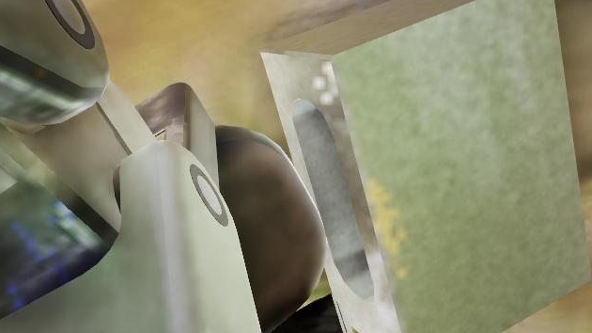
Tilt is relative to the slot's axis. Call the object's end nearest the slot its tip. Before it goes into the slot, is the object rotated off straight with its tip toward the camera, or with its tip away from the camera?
It's rotated with its tip toward the camera.
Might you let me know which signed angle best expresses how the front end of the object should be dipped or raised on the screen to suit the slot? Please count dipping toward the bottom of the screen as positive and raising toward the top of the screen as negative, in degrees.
+13°
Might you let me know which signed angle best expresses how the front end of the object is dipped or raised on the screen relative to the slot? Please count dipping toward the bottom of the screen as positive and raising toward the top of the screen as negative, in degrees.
-13°
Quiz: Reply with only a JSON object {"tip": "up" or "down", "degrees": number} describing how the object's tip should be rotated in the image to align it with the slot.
{"tip": "down", "degrees": 13}
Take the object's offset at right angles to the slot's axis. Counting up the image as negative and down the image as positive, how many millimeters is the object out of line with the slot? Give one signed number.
-6.1 mm
